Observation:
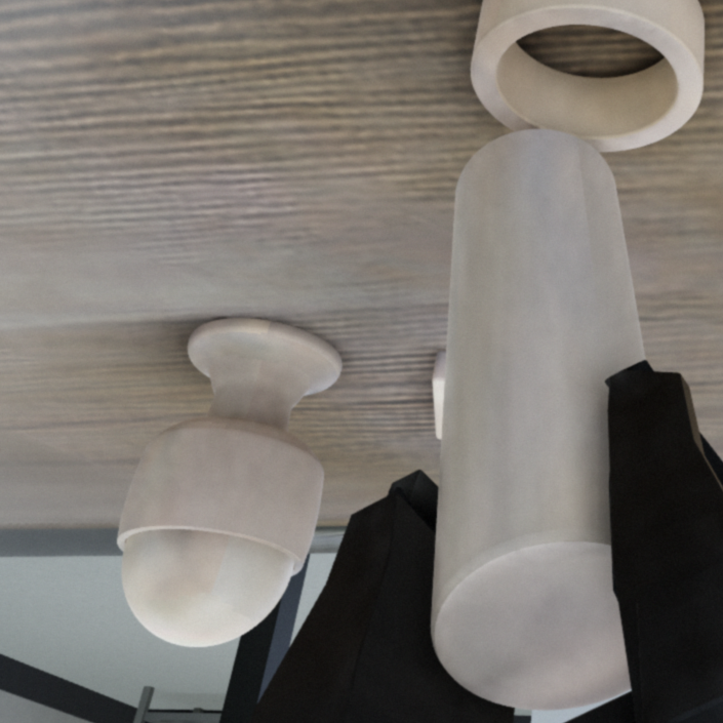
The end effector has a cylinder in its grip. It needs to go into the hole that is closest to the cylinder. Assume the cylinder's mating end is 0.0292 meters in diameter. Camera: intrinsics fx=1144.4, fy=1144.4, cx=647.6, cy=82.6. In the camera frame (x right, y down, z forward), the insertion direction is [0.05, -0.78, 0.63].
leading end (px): [536, 197]
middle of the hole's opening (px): [586, 86]
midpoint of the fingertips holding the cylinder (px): [559, 494]
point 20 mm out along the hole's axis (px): [576, 182]
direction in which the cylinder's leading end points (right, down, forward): [-0.12, -0.46, 0.88]
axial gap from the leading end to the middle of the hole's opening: 10.9 mm
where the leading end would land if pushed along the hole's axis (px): [542, 148]

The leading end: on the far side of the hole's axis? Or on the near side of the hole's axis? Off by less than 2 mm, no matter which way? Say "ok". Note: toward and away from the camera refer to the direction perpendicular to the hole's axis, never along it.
far side

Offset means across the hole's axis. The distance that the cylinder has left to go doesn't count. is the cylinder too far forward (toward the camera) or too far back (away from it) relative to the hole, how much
too far back, 20.2 mm

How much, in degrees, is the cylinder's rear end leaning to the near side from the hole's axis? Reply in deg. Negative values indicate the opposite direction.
25

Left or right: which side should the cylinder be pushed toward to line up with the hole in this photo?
right

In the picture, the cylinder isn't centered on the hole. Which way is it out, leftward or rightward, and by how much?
Leftward, 6.6 mm

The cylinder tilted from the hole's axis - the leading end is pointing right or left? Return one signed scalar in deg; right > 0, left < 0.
-6

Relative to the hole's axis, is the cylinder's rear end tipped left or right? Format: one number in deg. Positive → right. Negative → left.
6

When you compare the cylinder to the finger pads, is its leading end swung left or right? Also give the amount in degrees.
left, 1°
